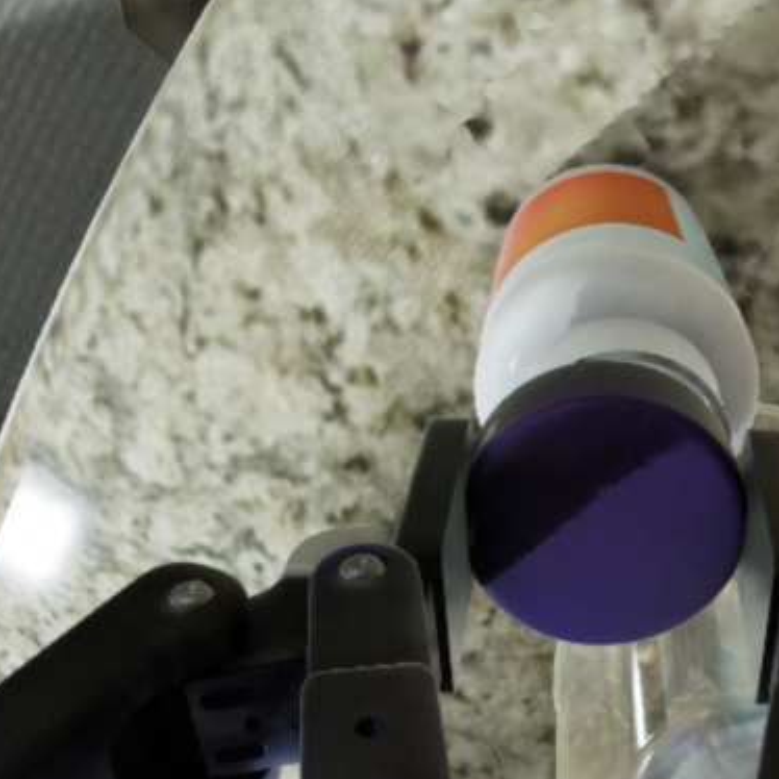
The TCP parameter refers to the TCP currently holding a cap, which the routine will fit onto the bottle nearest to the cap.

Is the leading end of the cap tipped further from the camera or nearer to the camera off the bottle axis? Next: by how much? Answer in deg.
0°
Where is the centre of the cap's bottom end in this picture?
[601, 483]
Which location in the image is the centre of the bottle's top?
[623, 451]
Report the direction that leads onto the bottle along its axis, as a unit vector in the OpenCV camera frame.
[-0.05, -0.42, 0.91]
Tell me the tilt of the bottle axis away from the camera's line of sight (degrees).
27
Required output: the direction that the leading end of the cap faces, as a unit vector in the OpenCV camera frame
[-0.07, -0.42, 0.91]
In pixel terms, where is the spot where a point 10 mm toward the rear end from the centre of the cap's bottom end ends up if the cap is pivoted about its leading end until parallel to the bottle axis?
[603, 517]
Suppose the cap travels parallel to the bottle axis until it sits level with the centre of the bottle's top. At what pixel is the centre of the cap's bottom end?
[600, 455]
